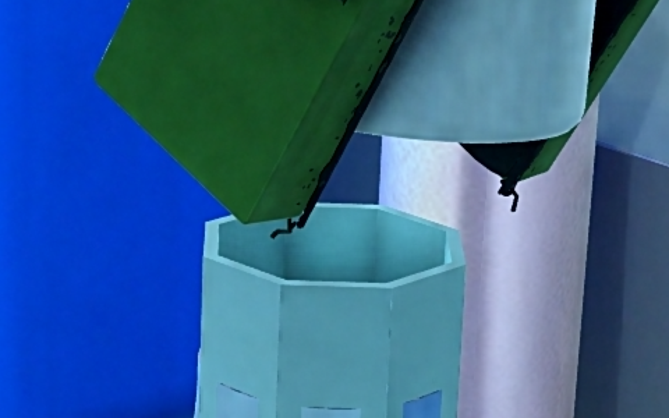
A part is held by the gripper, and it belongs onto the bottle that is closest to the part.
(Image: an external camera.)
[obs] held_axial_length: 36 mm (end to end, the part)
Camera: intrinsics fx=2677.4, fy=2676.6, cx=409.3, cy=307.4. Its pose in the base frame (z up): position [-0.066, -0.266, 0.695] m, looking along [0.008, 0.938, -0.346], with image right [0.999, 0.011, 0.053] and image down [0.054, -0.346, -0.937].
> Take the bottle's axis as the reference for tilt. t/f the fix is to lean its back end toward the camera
true

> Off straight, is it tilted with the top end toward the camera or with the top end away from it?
Top away

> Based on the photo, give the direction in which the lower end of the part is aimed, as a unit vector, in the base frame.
[-0.05, -0.09, -0.99]

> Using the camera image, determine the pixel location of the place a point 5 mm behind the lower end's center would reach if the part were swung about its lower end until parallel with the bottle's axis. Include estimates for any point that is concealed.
(409, 59)

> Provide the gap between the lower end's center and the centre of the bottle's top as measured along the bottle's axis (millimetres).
18.8 mm

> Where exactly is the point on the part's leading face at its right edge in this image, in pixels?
(581, 125)

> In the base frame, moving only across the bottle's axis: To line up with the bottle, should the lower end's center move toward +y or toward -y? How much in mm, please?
+y, 12.7 mm

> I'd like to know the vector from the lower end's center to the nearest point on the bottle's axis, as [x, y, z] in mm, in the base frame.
[-6.9, 12.7, 0.0]

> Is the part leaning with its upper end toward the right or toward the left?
Its upper end is leaning toward the right.

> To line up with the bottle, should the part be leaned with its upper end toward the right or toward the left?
Its upper end should be leaned toward the left.

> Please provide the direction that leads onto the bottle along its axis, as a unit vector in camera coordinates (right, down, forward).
[-0.05, 0.94, 0.35]

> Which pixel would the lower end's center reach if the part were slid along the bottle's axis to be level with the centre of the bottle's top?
(397, 286)

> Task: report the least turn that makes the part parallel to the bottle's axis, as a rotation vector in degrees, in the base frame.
[5, -3, 0]

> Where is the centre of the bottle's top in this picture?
(334, 242)

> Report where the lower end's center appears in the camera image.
(407, 108)

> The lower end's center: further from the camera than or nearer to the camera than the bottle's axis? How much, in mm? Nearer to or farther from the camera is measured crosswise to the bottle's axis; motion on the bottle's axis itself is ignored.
Nearer, 12.8 mm

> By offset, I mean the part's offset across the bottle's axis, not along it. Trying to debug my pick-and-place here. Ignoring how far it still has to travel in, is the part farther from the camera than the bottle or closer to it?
Closer
